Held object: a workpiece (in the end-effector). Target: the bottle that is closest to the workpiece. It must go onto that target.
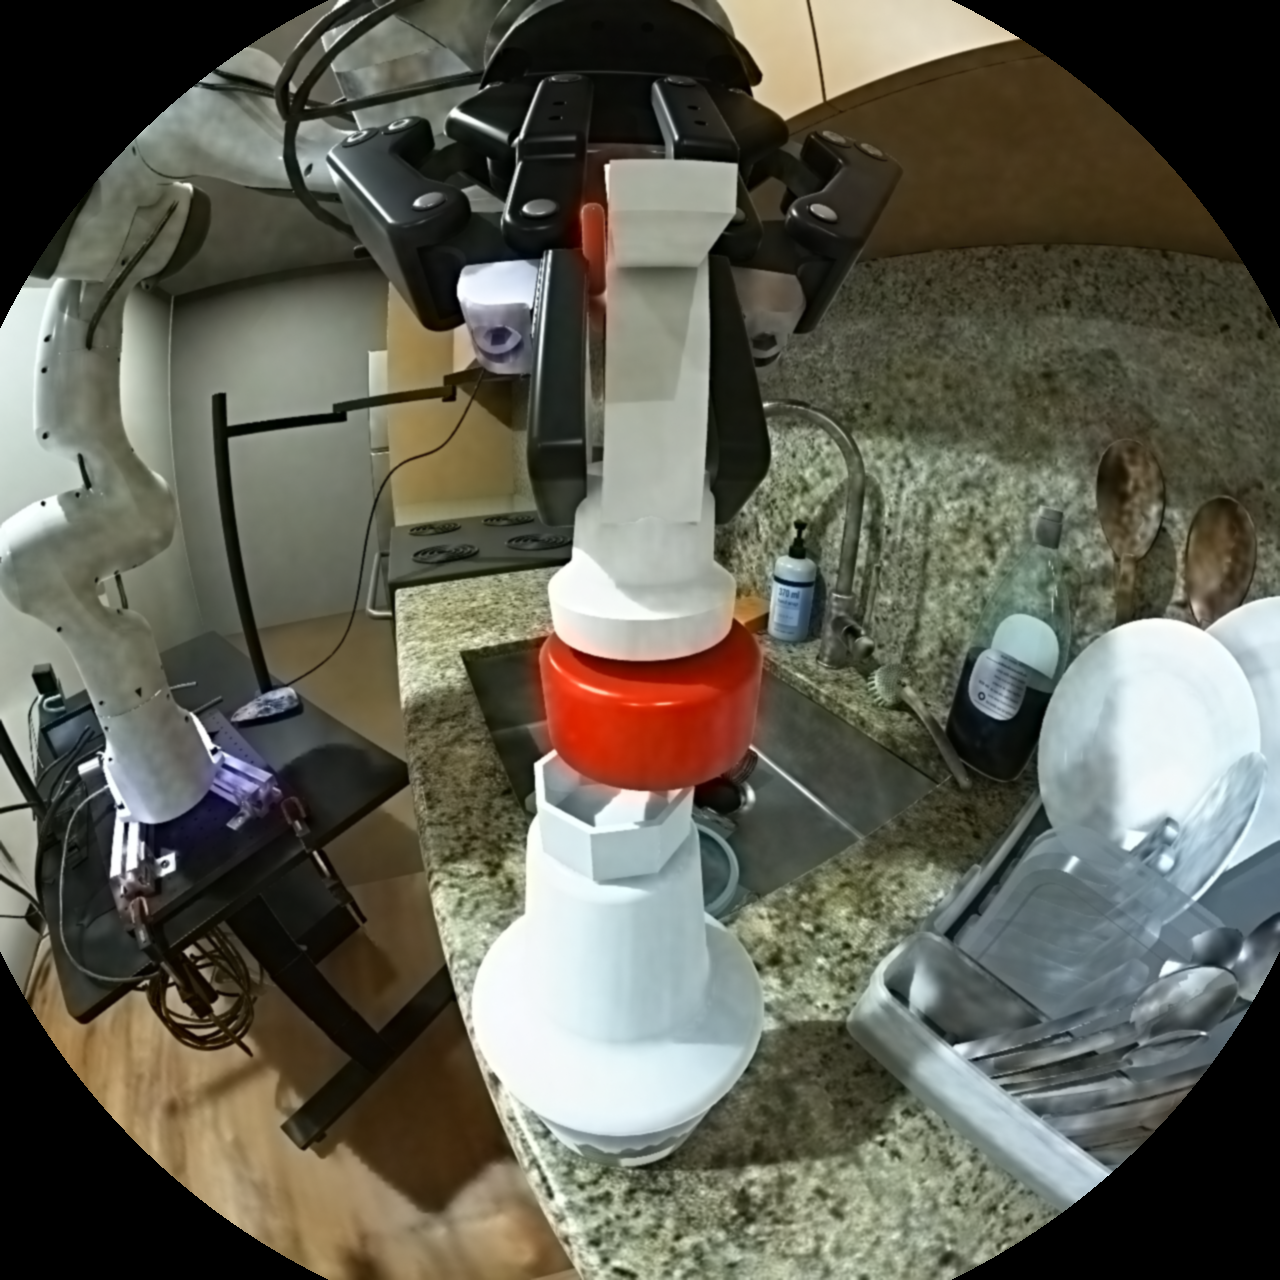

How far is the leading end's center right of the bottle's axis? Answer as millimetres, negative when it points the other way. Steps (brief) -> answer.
Leading end at (651, 719), bottle at (612, 776)
Gap along the axis ≈ 9.9 mm
Pushed straight on, it lands at (649, 766)
Its miss has a component of 37.4 px right
Scale that way ≈ 5.91 px/mm
Offset = 37.4 / 5.91 = 6.3 mm
=> 6.3
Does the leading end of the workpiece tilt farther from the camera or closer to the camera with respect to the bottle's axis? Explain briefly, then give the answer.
If it were straight, the workpiece would be seen about 57° from end-on
It's seen about 53° from end-on
Its rear end leans 57 - 53 = 4° closer to the camera, so its leading end points farther from the camera
=> farther
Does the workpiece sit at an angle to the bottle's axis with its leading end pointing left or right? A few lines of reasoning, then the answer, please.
Leading end at (651, 719)
50 mm back along its center line: (649, 384)
If it were straight, that would be at (662, 386)
The difference has a component of 13.6 px left
At about 7.86 px/mm, that's 13.6 / 7.86 = 1.7 mm
Its rear end leans asin(1.7 / 50) = 2° that way, so its leading end points right
=> right
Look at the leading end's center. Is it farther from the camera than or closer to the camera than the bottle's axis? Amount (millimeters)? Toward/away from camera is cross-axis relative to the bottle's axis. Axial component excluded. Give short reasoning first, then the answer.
Leading end at (651, 719), bottle at (612, 776)
Gap along the axis ≈ 9.9 mm
Pushed straight on, it lands at (649, 766)
Its miss has a component of 9.6 px farther from the camera
Scale that way ≈ 3.7 px/mm
Offset = 9.6 / 3.7 = 2.6 mm
=> farther, 2.6 mm
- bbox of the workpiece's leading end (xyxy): [548, 667, 753, 791]
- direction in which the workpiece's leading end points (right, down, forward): [0.01, 0.89, 0.46]
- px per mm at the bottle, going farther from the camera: 3.8
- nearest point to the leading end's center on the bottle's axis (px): (611, 727)
